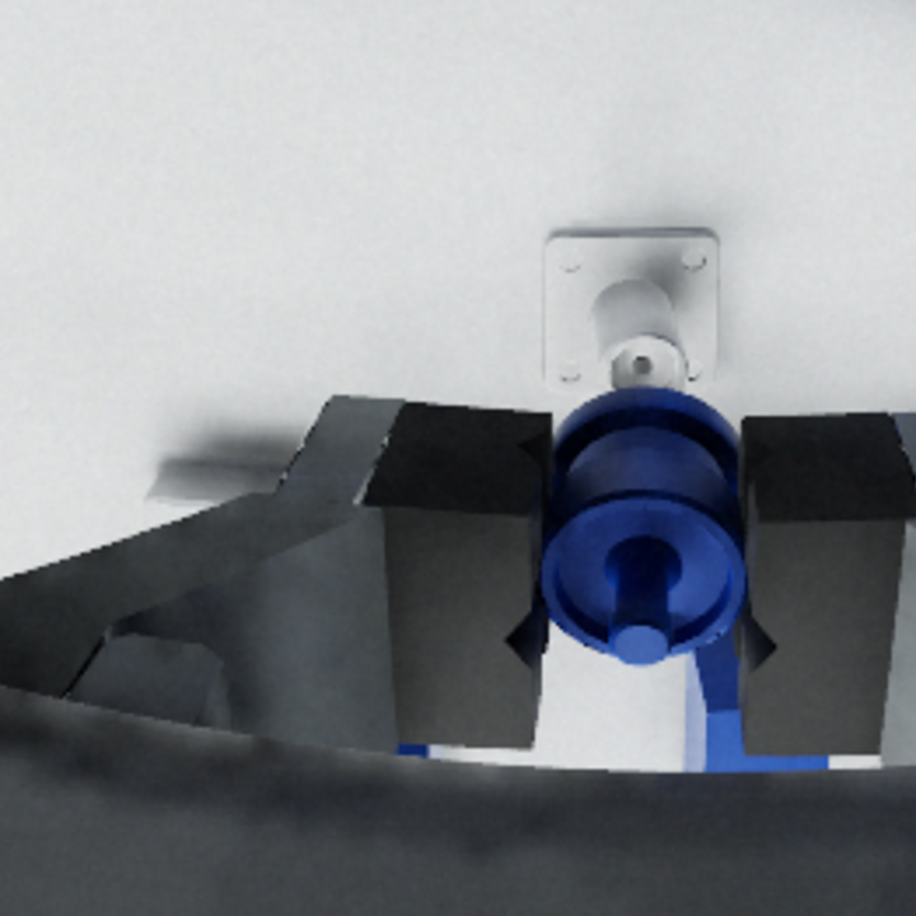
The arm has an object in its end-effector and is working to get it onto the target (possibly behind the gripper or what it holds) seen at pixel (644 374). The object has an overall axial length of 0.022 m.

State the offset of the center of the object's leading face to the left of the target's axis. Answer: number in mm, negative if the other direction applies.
1.5

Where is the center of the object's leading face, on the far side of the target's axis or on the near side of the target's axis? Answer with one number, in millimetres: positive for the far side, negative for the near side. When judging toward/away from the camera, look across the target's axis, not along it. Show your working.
Leading end at [646, 471], target at [644, 374]
Gap along the axis ≈ 26.4 mm
Pushed straight on, it lands at [620, 338]
Its miss has a component of 39.9 px to the near side
Scale that way ≈ 9.9 px/mm
Offset = 39.9 / 9.9 = 4.0 mm
=> -4.0
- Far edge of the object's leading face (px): [663, 552]
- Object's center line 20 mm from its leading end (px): [641, 625]
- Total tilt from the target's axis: 6°
